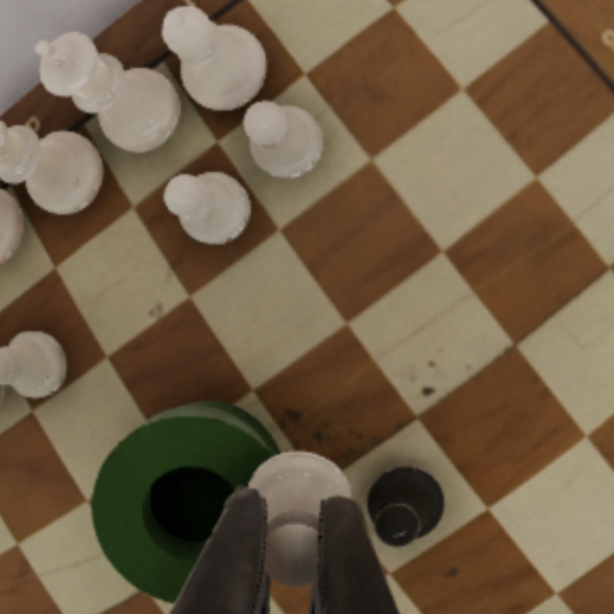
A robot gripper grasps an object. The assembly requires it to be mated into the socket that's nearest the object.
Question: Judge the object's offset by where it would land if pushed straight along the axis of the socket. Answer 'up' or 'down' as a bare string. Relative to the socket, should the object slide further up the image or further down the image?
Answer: down
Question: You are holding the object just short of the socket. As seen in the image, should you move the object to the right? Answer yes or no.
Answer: No
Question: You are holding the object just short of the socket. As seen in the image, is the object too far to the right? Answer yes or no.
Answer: Yes
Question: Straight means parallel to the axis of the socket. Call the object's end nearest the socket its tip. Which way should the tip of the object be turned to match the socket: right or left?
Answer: Left
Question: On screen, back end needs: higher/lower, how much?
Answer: Higher, 13.5°
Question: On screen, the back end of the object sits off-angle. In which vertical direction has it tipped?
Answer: Down
